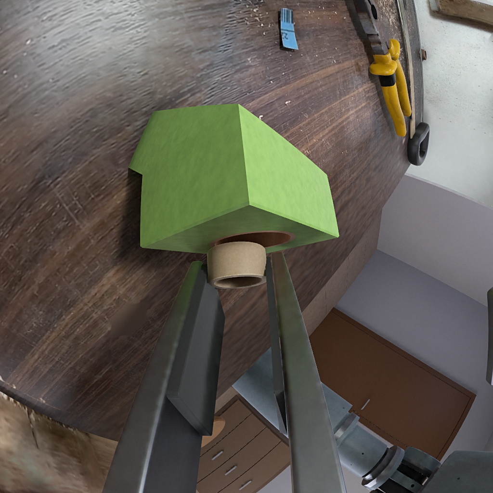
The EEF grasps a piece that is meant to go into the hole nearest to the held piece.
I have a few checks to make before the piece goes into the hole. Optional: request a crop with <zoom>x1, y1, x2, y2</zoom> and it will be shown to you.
<zoom>120, 140, 310, 330</zoom>
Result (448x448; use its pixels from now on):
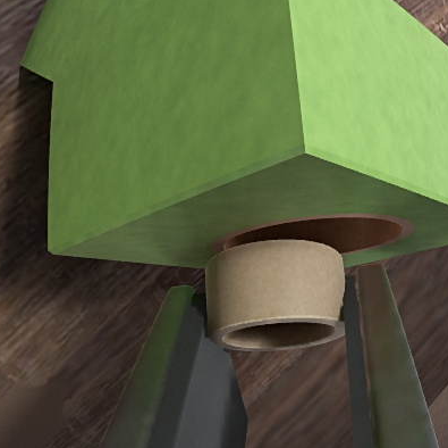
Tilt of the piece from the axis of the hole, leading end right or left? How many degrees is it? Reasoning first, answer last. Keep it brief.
Leading end at (273,265)
10 mm back along its center line: (279,330)
If it were straight, that would be at (279,331)
The difference has a component of 0.3 px left
At about 6.84 px/mm, that's 0.3 / 6.84 = 0.0 mm
Its back end leans asin(0.0 / 10) = 0° that way
Answer: 0 deg
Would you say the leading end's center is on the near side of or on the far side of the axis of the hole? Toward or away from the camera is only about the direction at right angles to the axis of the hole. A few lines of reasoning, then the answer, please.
Leading end at (273,265), hole at (313,241)
Gap along the axis ≈ 2.2 mm
Pushed straight in, it lands at (272,250)
Its miss has a component of 5.3 px to the far side
Scale that way ≈ 1.36 px/mm
Offset = 5.3 / 1.36 = 3.9 mm
Answer: Far side
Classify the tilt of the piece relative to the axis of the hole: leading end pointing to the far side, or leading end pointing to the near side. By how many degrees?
Far side, 10 deg
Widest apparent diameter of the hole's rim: 179 px
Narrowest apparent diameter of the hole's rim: 37 px
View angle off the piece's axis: 70 deg
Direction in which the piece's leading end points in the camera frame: [-0.09, -0.93, 0.35]
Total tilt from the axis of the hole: 10 deg
